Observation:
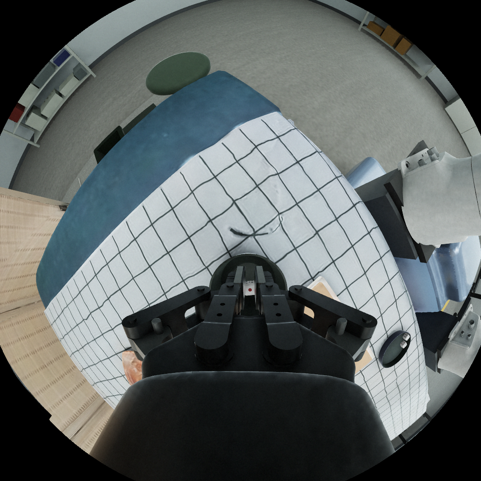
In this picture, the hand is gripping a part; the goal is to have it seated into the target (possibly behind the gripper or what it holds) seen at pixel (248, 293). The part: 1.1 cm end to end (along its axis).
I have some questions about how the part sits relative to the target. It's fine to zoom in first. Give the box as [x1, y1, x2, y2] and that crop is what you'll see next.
[170, 180, 330, 340]
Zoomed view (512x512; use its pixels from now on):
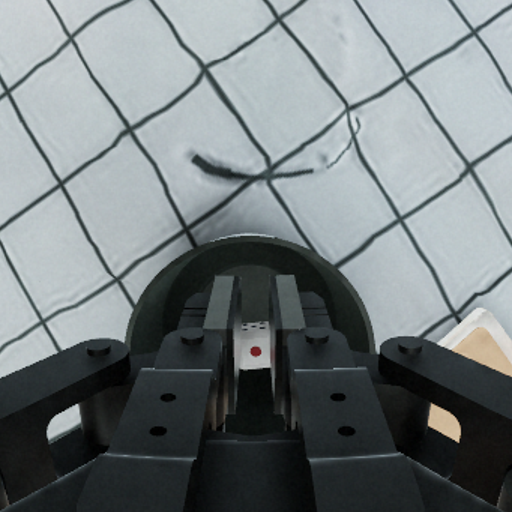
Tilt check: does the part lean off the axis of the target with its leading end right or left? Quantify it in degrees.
Right, 1 deg
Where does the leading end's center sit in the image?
[256, 339]
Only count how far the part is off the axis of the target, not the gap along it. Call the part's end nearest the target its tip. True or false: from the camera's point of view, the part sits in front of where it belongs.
True
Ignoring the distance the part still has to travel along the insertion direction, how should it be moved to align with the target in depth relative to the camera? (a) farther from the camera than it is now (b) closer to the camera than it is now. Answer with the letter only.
a
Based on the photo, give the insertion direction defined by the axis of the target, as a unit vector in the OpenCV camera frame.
[0.04, 0.00, 1.00]
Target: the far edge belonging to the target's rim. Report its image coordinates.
[252, 469]
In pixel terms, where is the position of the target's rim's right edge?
[369, 355]
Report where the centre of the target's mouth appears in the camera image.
[249, 362]
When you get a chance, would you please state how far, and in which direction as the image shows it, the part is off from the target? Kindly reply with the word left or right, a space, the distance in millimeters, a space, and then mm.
right 2.1 mm
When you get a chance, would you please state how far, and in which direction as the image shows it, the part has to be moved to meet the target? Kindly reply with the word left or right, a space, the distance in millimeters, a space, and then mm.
left 2.1 mm
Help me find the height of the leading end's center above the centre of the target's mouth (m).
0.0007 m
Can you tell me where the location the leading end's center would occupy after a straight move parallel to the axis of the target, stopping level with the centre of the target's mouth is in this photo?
[256, 338]
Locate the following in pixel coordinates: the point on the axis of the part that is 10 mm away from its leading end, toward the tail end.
[255, 350]
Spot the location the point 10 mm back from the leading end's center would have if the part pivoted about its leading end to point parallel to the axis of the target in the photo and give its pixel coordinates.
[256, 348]
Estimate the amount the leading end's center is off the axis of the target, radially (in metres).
0.0075 m
